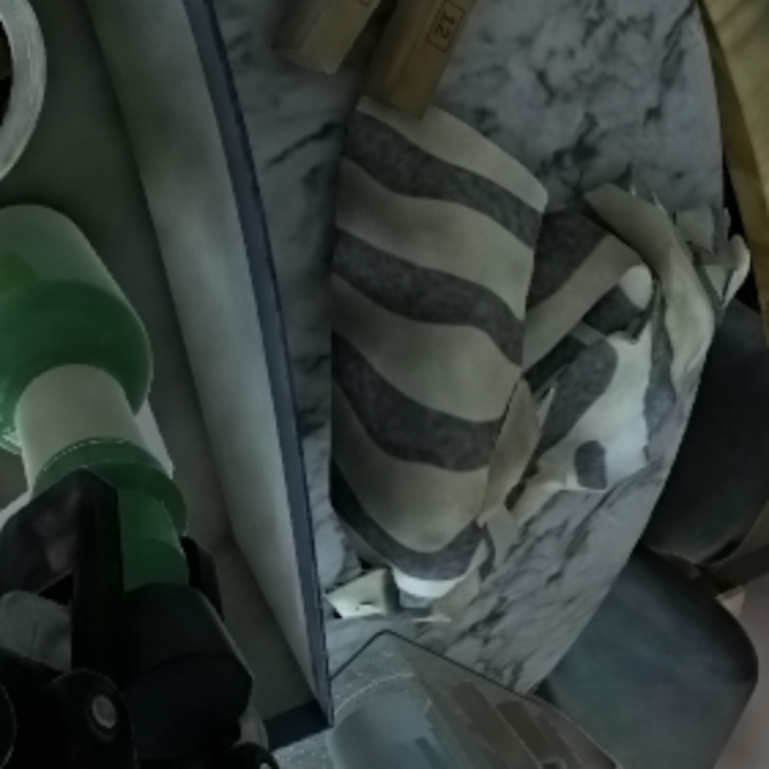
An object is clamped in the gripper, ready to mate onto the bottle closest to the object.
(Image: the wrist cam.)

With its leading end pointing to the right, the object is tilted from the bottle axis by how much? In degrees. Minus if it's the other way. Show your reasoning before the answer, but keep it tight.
Leading end at (146, 639)
10 mm back along its center line: (167, 686)
If it were straight, that would be at (163, 688)
The difference has a component of 4.9 px to the right
At about 7.04 px/mm, that's 4.9 / 7.04 = 0.7 mm
Its back end leans asin(0.7 / 10) = 4° that way, so its leading end points to the left
Answer: -4
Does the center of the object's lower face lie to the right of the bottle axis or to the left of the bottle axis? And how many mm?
0.1 mm right
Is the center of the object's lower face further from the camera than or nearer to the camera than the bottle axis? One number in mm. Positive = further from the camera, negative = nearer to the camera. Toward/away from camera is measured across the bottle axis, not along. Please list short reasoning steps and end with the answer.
Leading end at (146, 639), bottle at (129, 588)
Gap along the axis ≈ 9.3 mm
Pushed straight on, it lands at (133, 598)
Its miss has a component of 10.3 px further from the camera
Scale that way ≈ 4.56 px/mm
Offset = 10.3 / 4.56 = 2.3 mm
Answer: 2.3
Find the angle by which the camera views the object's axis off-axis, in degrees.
47
